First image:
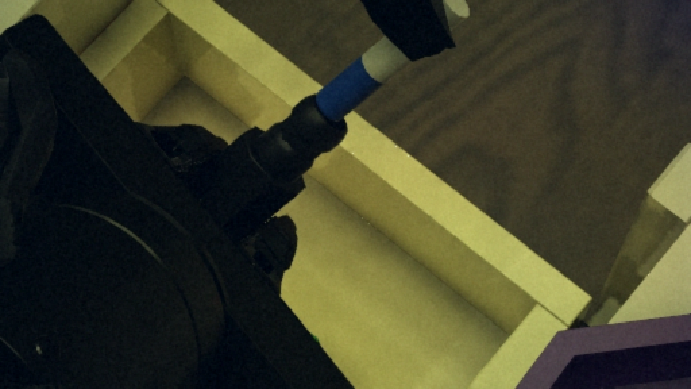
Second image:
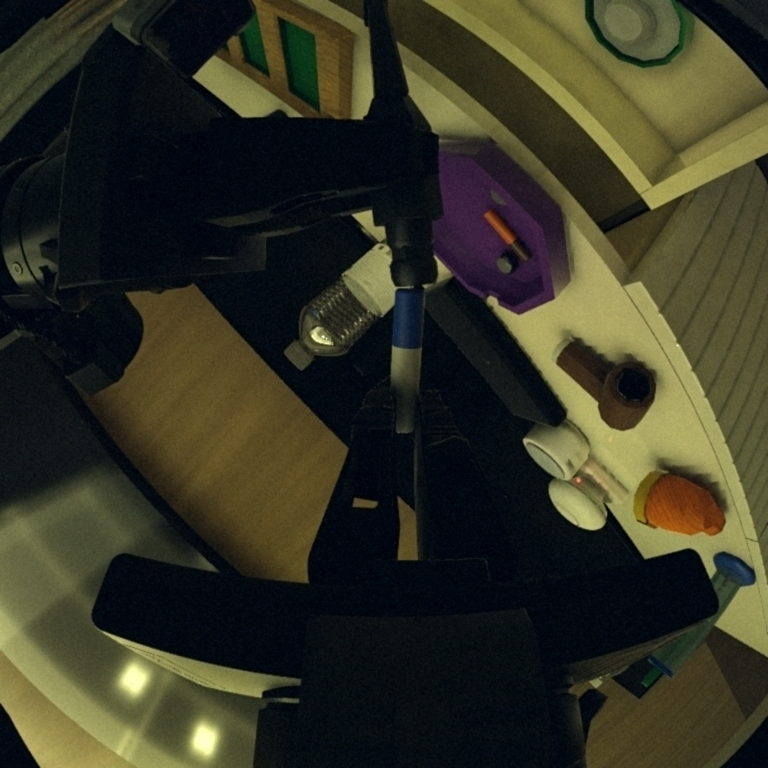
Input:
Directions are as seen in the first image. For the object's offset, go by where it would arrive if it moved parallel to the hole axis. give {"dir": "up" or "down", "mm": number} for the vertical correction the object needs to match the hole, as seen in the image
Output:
{"dir": "down", "mm": 1.6}
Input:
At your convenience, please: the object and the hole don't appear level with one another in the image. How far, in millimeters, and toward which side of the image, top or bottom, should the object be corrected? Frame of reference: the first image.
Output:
Toward the bottom, 1.6 mm
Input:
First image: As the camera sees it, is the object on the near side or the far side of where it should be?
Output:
the near side
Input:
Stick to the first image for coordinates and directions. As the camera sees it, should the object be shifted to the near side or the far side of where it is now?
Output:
the far side
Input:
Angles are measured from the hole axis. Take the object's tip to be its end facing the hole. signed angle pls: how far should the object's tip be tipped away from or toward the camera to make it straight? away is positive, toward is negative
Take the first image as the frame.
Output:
-10°
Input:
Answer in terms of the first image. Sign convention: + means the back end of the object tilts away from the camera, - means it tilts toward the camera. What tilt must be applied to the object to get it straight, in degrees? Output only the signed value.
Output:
+10
